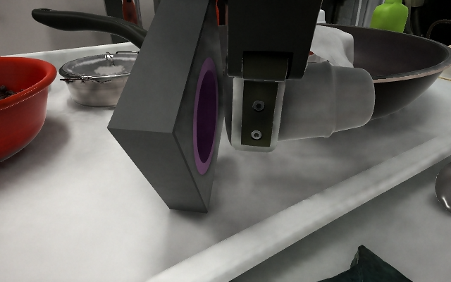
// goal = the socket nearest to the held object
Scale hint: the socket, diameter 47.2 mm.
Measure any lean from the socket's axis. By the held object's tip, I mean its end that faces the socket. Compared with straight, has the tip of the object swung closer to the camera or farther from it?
farther
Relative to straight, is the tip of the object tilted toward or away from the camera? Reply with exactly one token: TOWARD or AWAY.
AWAY
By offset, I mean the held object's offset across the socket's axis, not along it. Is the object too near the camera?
No
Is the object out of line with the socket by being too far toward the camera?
No
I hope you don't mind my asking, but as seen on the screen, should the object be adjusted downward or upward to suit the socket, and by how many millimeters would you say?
Downward, 6.7 mm
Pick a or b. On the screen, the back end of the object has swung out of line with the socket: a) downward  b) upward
b
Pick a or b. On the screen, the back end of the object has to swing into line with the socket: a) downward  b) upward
a
